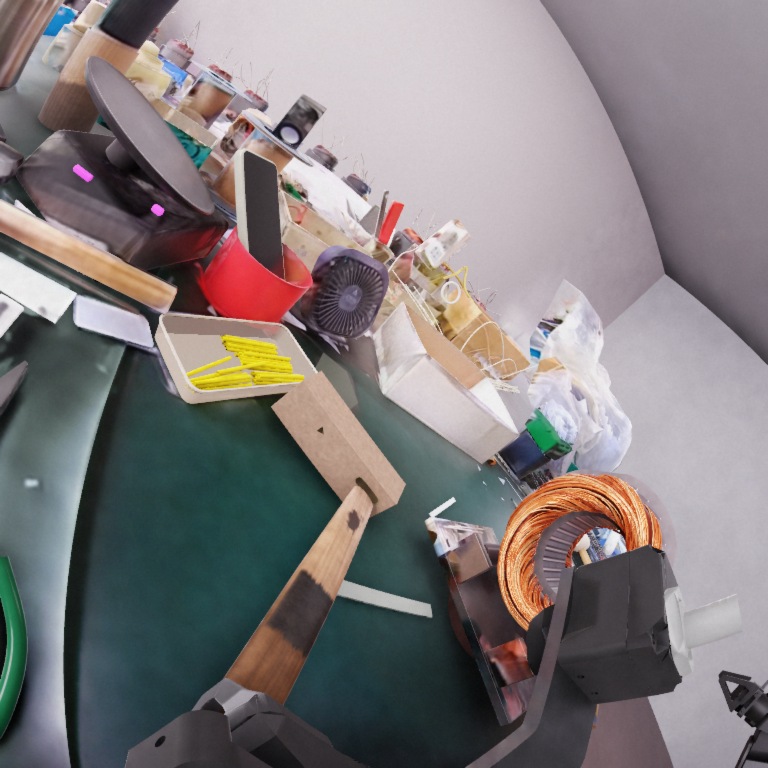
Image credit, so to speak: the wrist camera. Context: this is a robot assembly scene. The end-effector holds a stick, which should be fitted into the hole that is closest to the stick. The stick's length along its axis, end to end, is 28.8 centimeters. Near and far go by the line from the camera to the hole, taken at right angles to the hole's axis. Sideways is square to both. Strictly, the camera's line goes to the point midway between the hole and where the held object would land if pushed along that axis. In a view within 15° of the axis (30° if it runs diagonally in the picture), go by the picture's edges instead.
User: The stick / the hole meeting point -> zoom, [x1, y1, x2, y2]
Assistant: [300, 450, 410, 560]
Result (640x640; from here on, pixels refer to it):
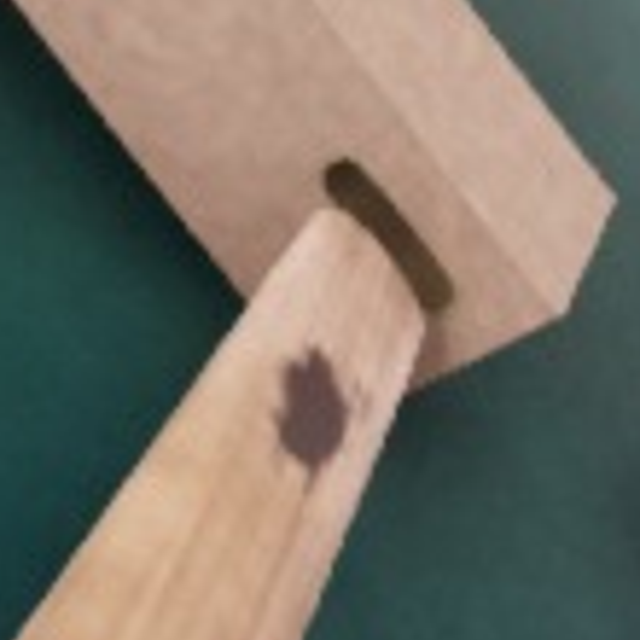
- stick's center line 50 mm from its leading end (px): (266, 463)
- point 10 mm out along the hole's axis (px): (365, 274)
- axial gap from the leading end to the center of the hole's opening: 3.6 mm
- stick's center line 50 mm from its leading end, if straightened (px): (244, 468)
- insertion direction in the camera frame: [0.26, -0.24, 0.93]
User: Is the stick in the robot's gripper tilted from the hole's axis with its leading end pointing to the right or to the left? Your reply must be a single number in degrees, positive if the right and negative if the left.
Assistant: -2
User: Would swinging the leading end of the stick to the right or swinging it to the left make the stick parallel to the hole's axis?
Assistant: right
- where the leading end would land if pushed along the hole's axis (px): (389, 240)
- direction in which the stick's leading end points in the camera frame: [0.21, -0.22, 0.95]
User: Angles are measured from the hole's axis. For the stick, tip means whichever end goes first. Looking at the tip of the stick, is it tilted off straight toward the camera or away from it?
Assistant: Away
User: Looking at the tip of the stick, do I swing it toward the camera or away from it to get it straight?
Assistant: Toward
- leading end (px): (380, 253)
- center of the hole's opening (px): (389, 237)
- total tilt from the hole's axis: 3°
